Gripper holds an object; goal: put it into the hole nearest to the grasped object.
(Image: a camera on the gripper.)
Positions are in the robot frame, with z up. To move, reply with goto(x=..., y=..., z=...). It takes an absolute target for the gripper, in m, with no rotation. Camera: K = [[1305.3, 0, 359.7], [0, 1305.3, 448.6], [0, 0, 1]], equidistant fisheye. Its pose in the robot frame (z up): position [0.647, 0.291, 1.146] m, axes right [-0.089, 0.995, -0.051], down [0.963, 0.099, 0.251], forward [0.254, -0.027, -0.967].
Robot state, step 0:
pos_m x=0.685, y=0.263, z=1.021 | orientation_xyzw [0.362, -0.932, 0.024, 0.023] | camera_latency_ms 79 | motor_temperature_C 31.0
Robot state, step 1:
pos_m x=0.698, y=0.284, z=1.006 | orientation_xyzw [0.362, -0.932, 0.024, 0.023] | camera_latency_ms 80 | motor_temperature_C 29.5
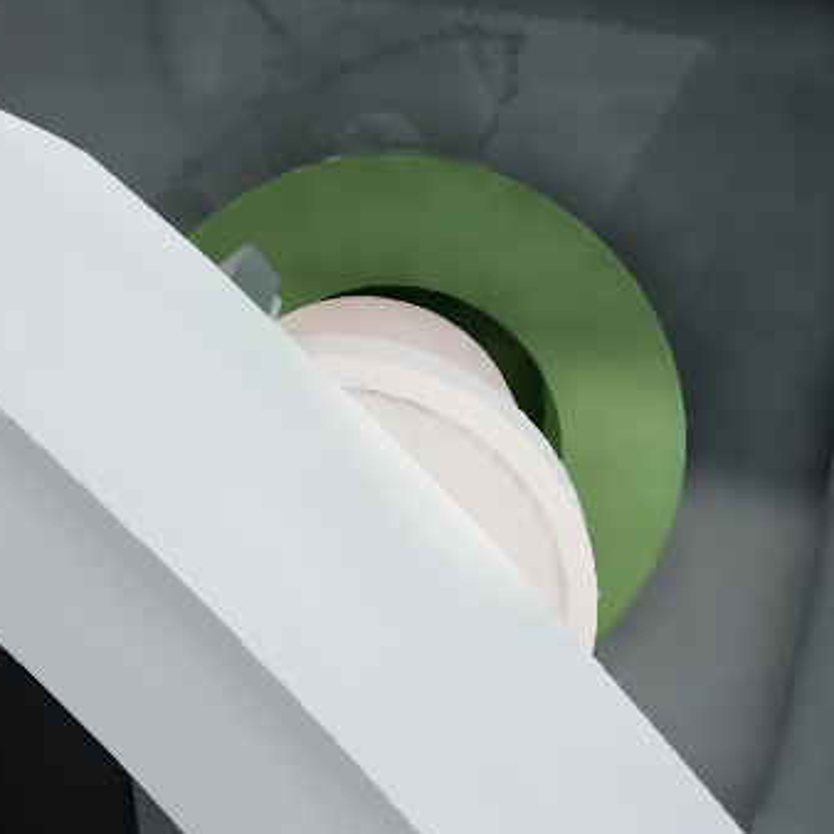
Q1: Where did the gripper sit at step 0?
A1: x=0.685, y=0.263, z=1.021
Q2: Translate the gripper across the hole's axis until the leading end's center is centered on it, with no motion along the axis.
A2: goto(x=0.701, y=0.288, z=1.006)
